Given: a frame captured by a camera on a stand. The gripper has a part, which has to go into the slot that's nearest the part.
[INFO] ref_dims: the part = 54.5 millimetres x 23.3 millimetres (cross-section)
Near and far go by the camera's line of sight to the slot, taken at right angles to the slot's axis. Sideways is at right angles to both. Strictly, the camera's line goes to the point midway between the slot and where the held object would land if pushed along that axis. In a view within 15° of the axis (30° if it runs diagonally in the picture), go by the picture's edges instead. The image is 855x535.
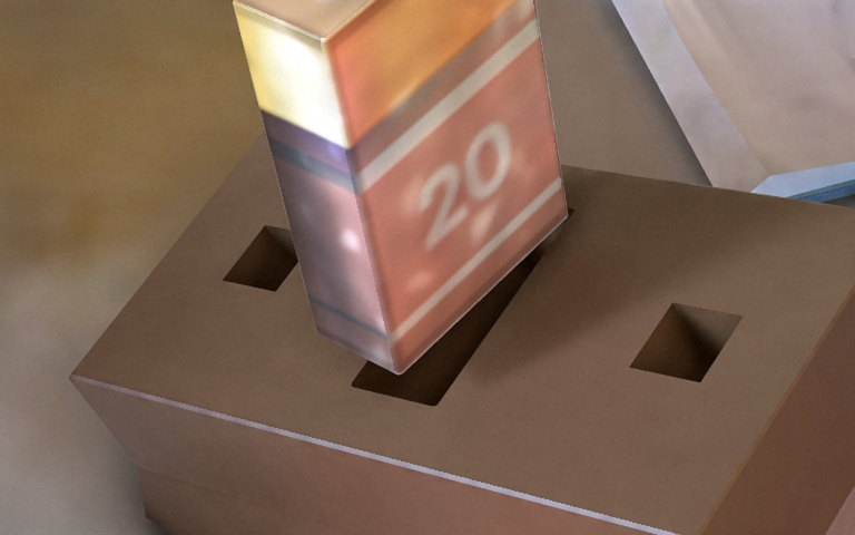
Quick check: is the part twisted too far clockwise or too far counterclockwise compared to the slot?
clockwise
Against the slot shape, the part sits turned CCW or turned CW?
CW
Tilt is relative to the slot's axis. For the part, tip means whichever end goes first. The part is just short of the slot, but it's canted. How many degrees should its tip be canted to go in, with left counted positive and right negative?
-14.8°
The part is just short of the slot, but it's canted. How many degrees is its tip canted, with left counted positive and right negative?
+14.8°
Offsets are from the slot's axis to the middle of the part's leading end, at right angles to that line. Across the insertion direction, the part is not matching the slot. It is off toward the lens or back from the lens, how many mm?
Toward the lens, 4.1 mm.
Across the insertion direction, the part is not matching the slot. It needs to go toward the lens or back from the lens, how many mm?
Back from the lens, 4.1 mm.
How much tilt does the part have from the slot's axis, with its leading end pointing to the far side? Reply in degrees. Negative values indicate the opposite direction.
7.0
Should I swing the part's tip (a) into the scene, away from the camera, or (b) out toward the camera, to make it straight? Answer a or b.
b
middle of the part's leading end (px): [443, 273]
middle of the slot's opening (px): [463, 296]
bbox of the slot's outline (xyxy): [349, 194, 576, 407]
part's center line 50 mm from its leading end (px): [406, 86]
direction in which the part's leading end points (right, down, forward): [0.15, 0.72, 0.68]
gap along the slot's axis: 1.12 cm
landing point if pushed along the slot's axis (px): [466, 309]
